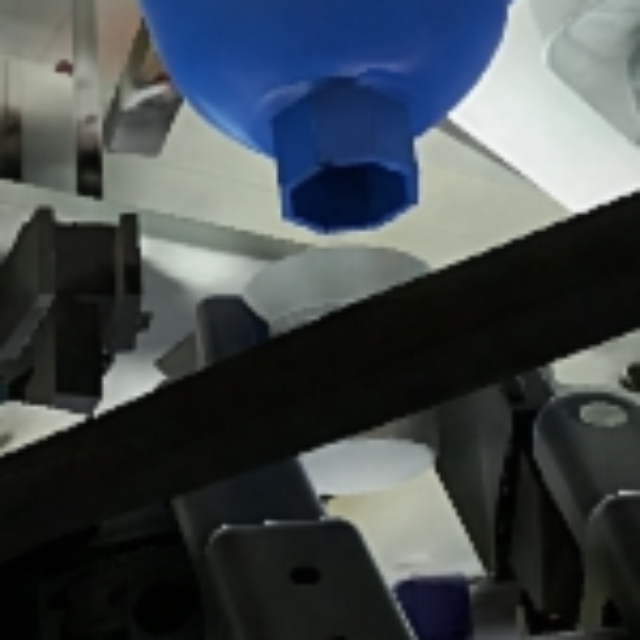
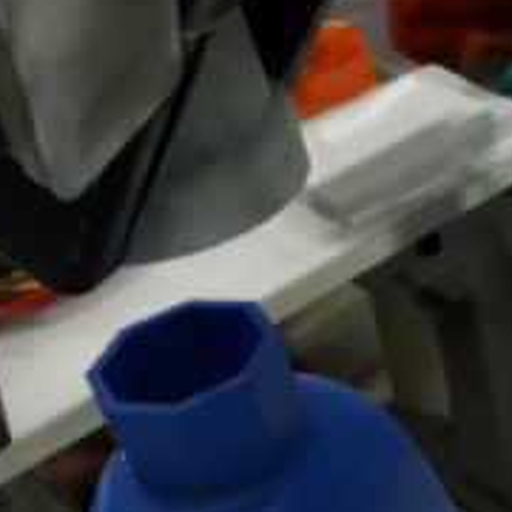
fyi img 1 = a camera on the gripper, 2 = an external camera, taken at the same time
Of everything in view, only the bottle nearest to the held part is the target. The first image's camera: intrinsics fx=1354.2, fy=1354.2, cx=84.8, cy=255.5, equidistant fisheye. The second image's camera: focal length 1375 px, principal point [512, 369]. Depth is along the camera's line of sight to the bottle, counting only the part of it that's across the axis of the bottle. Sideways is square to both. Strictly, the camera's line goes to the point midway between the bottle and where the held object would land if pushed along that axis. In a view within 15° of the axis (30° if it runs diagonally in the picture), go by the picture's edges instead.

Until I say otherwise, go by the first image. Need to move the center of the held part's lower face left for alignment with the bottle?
no
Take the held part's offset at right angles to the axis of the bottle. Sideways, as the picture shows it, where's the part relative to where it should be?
Too far left
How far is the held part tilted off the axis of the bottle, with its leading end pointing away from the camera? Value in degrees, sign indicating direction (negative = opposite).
-0.2
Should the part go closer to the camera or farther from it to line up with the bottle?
Farther
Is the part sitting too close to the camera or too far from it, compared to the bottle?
Too close
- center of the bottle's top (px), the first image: [350, 196]
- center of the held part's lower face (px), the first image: [339, 292]
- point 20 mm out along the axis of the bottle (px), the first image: [368, 331]
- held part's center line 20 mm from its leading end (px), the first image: [357, 441]
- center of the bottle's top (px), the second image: [182, 353]
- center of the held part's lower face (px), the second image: [181, 198]
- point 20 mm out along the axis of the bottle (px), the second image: [113, 180]
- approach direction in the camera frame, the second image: [0.17, 0.79, 0.59]
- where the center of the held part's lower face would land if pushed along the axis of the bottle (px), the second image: [231, 335]
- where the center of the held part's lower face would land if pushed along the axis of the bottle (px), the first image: [325, 183]
